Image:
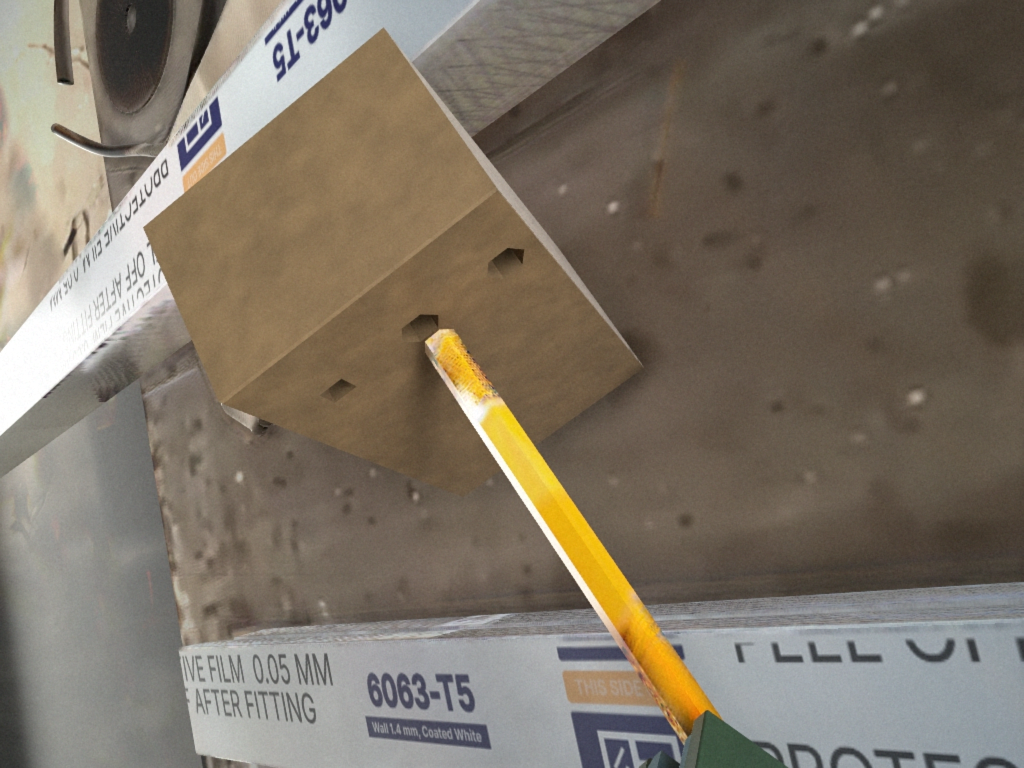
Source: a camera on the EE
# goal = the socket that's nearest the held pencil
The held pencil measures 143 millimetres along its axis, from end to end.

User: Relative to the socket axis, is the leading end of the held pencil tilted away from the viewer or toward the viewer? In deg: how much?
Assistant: away, 1°
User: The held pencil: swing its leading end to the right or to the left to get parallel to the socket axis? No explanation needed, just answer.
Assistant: right
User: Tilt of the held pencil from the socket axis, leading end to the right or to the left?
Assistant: left
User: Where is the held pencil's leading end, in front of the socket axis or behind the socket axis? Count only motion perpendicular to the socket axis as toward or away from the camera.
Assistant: behind
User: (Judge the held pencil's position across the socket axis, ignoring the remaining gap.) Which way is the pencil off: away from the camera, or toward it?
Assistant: away
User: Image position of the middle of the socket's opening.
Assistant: (420, 328)
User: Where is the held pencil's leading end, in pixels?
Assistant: (439, 340)
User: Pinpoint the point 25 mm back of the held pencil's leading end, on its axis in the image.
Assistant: (497, 427)
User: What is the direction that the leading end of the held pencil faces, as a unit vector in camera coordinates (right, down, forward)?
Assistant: [-0.51, -0.73, 0.44]
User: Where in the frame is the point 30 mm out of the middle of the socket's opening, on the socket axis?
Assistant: (484, 437)
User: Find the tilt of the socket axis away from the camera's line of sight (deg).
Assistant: 58°
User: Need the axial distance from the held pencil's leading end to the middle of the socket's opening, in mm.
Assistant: 3.4 mm
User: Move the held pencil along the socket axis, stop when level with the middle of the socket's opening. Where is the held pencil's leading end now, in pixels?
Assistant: (432, 329)
